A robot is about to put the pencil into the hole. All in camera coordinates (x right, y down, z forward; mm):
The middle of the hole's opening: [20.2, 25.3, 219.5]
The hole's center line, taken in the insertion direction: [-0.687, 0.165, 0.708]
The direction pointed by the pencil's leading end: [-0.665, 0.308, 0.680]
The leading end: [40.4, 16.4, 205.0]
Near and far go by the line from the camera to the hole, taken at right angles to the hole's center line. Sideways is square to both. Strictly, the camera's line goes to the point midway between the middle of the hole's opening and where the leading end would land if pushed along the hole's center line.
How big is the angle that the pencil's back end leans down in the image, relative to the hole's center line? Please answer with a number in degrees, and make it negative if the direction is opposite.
-8.4

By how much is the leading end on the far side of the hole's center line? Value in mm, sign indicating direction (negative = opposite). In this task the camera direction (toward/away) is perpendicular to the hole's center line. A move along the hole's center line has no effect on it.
4.4

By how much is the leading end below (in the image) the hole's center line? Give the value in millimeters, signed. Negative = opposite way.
-4.7
